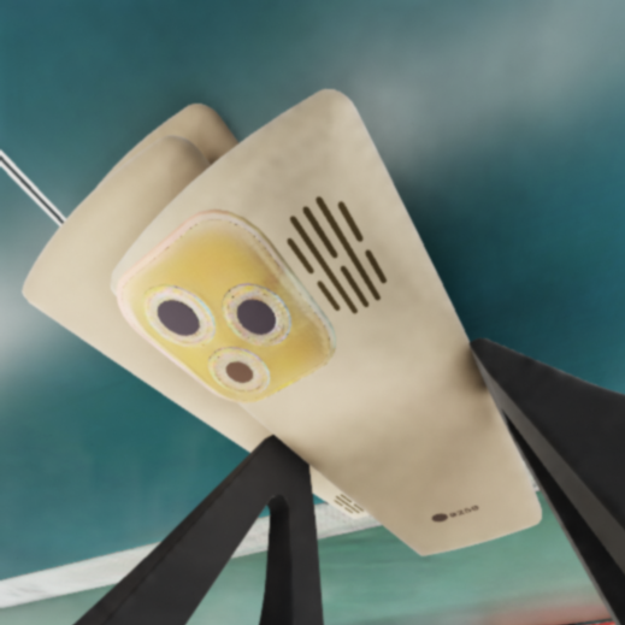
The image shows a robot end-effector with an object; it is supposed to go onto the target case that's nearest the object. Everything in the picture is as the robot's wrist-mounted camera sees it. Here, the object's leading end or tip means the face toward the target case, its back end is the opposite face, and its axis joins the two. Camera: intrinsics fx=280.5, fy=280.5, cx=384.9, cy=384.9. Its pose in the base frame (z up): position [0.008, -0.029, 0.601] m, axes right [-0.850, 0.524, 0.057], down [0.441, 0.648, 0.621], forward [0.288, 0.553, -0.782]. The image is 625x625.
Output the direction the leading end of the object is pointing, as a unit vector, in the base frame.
[0.00, 0.03, -1.00]
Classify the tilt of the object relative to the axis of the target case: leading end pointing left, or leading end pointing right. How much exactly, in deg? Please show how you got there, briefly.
Leading end at [400, 431]
10 mm back along its center line: [403, 459]
If it were straight, that would be at [404, 460]
The difference has a component of 0.8 px left
At about 3.74 px/mm, that's 0.8 / 3.74 = 0.2 mm
Its back end leans asin(0.2 / 10) = 1° that way, so its leading end points right
Answer: 1° right
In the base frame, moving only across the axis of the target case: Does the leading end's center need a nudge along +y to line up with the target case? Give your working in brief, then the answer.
Move right ≈ -29.8 mm, along [-0.78, 0.62, 0.00]
Move farther from the camera ≈ 8.3 mm, along [0.62, 0.78, 0.00]
y: -29.8 × 0.62 + 8.3 × 0.78 = -12.0 mm
Answer: no
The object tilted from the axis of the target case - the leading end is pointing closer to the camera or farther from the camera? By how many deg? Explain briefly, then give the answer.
If it were straight, the object would be seen about 48° from end-on
It's seen about 47° from end-on
Its back end leans 48 - 47 = 1° closer to the camera, so its leading end points farther from the camera
Answer: 1° farther
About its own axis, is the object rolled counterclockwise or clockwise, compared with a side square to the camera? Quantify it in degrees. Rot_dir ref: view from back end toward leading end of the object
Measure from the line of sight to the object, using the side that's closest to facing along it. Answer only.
24° counterclockwise
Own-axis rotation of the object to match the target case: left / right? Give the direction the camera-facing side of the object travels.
left
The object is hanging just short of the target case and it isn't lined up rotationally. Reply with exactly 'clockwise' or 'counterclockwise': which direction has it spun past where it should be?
clockwise
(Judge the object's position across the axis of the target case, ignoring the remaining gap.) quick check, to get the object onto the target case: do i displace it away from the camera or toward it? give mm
away from the camera, 8.3 mm
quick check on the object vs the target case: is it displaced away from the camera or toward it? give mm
toward the camera, 8.3 mm
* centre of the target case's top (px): [301, 426]
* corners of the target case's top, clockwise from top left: [148, 154], [450, 490], [357, 524], [15, 303]
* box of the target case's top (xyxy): [15, 154, 450, 524]
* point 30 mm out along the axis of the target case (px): [279, 520]
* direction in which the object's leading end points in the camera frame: [-0.04, -0.60, 0.80]
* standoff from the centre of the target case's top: 8.0 mm
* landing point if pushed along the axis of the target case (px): [397, 412]
